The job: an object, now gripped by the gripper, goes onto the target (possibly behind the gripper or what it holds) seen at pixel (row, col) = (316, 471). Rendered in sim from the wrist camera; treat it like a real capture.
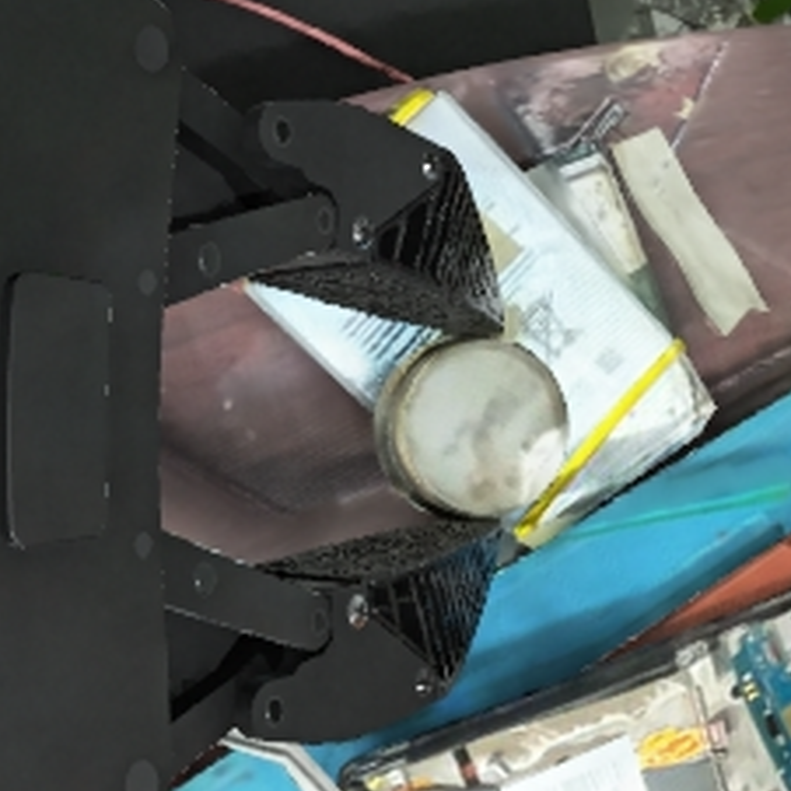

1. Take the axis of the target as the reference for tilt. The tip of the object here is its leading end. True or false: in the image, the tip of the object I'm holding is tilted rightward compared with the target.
False
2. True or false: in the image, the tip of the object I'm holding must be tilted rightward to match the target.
True
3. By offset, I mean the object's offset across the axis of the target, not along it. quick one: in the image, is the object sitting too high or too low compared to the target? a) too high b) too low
b
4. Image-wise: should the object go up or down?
Up
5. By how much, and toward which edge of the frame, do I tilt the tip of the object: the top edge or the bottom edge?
8° toward the top edge
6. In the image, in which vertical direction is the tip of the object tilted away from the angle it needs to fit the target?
Down
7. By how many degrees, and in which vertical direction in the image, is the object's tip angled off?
8° down
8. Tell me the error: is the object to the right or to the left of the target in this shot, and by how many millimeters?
To the left, 6.4 millimeters
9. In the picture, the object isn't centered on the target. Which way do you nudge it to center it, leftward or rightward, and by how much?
Rightward, 6.4 mm
